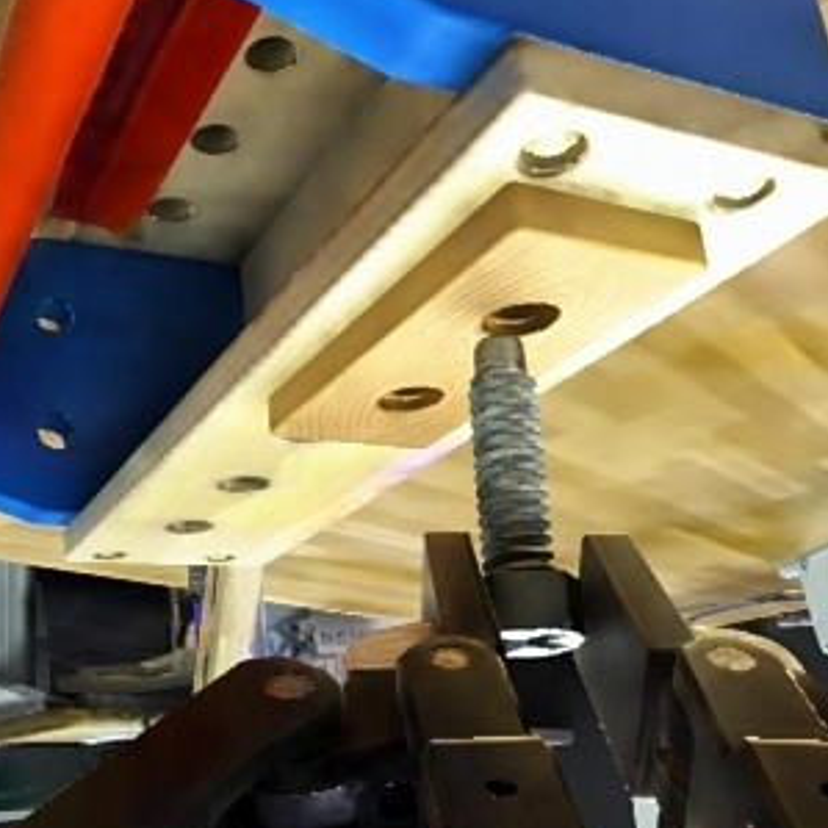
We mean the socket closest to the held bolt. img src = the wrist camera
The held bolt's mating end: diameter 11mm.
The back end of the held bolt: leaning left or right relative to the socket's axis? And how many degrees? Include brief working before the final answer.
Leading end at (498, 343)
50 mm back along its center line: (524, 638)
If it were straight, that would be at (544, 639)
The difference has a component of 19.2 px left
At about 6.67 px/mm, that's 19.2 / 6.67 = 2.9 mm
Its back end leans asin(2.9 / 50) = 3° that way, so its leading end points right
Final answer: left, 3°
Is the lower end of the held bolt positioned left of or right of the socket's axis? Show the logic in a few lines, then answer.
Leading end at (498, 343), socket at (521, 321)
Gap along the axis ≈ 5.9 mm
Pushed straight in, it lands at (493, 312)
Its miss has a component of 26.4 px left
Scale that way ≈ 5.97 px/mm
Offset = 26.4 / 5.97 = 4.4 mm
Final answer: left
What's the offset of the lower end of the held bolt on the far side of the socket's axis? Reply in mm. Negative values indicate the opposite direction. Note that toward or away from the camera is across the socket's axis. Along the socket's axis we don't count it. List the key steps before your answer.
Leading end at (498, 343), socket at (521, 321)
Gap along the axis ≈ 5.9 mm
Pushed straight in, it lands at (493, 312)
Its miss has a component of 13.9 px towards the camera
Scale that way ≈ 2.47 px/mm
Offset = 13.9 / 2.47 = 5.6 mm
Final answer: -5.6
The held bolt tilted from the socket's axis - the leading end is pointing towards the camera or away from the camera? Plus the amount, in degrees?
away, 3°
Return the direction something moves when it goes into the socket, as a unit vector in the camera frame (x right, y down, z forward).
[-0.09, -0.94, 0.32]
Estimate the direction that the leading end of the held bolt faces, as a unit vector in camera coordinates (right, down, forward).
[-0.02, -0.93, 0.36]
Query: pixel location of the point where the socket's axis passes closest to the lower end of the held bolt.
(526, 352)
